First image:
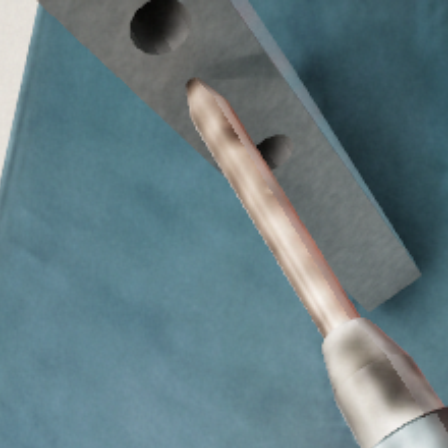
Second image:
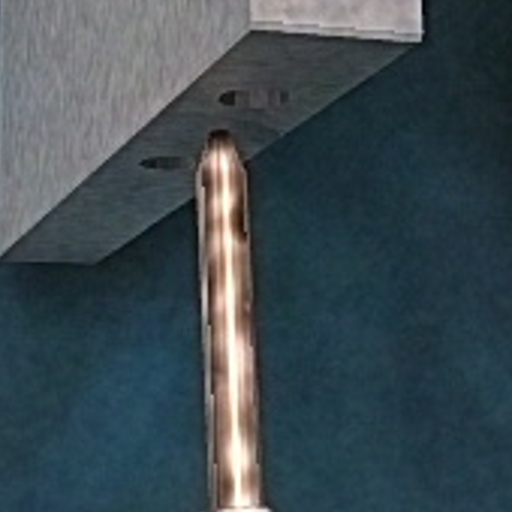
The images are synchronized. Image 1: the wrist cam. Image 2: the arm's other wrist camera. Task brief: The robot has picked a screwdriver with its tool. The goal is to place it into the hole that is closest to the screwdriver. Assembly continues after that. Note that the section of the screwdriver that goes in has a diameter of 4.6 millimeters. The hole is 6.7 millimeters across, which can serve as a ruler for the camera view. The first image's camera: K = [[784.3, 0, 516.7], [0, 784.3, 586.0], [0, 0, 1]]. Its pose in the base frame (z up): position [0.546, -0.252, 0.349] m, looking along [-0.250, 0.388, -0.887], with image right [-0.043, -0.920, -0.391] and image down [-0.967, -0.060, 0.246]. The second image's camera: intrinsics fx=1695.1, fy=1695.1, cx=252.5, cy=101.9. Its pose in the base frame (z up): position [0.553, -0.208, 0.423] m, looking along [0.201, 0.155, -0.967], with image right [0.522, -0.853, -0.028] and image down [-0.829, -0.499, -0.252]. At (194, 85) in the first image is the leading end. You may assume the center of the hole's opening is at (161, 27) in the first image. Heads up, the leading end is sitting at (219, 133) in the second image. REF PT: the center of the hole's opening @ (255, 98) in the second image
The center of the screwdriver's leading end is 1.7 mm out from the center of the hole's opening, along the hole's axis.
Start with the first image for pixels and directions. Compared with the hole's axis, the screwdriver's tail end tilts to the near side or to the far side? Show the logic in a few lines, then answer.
If it were straight, the screwdriver would be seen about 53° from end-on
It's seen about 47° from end-on
Its tail end leans 53 - 47 = 6° to the near side, so its leading end points to the far side
So: Near side
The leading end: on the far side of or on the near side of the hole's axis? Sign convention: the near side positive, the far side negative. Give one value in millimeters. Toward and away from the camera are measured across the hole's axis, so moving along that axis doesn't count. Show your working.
The first image: leading end at (194, 85), hole at (161, 27)
The second image: leading end at (219, 133), hole at (255, 98)
Let g be the gap along the axis, d the offset away from the first image's camera, and s the offset to the right in the first image
s ≈ -0.3 mm
In the first image it looks 5.7 mm out along the axis: 0.76 g + 0.64 d = 5.7
In the second image it looks 3.2 mm out along the axis: 0.97 g + 0.23 d + 0.11 s = 3.2
Solving: g = 1.7 mm, d = 6.9 mm
So: -6.9
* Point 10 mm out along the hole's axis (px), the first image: (212, 109)
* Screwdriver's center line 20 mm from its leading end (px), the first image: (282, 230)
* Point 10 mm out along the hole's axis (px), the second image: (257, 209)
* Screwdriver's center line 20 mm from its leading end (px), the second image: (229, 348)
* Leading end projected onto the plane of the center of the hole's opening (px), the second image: (219, 115)
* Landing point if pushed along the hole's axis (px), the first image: (186, 72)
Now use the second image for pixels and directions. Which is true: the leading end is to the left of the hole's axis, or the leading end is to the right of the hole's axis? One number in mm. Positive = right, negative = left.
-3.3
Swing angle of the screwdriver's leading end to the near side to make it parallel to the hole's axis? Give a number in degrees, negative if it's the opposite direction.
5
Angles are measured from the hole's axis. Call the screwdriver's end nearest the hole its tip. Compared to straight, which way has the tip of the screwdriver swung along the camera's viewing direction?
Away from the camera
